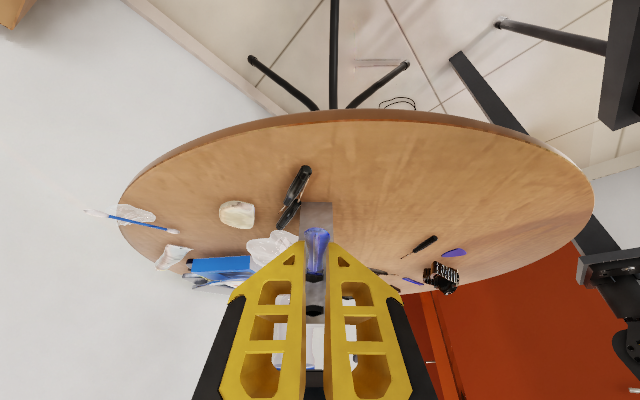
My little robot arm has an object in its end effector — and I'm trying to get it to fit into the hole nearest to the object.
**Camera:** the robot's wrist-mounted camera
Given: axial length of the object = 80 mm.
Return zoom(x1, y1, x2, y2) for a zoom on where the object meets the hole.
zoom(270, 220, 370, 320)
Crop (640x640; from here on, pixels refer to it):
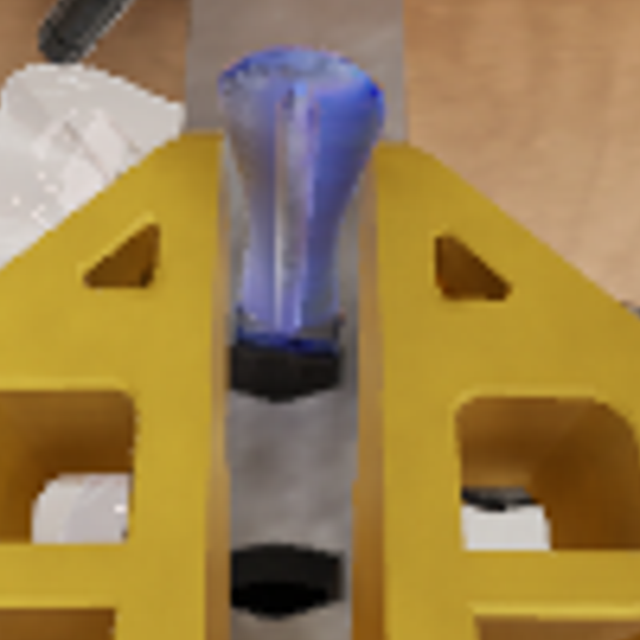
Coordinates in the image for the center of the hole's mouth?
(279, 369)
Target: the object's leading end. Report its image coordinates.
(287, 340)
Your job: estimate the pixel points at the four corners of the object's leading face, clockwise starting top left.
(238, 319), (339, 333), (336, 361), (234, 347)
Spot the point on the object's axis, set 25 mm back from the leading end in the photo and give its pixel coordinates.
(290, 288)
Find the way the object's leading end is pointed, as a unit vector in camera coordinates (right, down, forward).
[-0.03, 0.50, 0.87]
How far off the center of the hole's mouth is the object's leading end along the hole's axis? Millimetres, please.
Can't tell exactly when looking along the axis: probably 0 to 11 mm. A look from the side would help.
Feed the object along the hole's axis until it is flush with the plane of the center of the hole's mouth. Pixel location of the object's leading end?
(287, 342)
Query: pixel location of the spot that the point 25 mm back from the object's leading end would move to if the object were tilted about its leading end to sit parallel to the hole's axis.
(289, 273)
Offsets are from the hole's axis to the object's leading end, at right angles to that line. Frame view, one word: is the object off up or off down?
up
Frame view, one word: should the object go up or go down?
down
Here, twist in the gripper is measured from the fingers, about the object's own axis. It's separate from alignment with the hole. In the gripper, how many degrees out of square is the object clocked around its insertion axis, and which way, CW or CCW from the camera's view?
7° CW
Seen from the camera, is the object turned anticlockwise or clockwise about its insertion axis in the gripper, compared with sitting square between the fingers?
Clockwise
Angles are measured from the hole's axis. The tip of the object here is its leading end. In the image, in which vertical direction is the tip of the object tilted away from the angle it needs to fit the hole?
Up
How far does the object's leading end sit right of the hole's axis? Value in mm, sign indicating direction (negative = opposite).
1
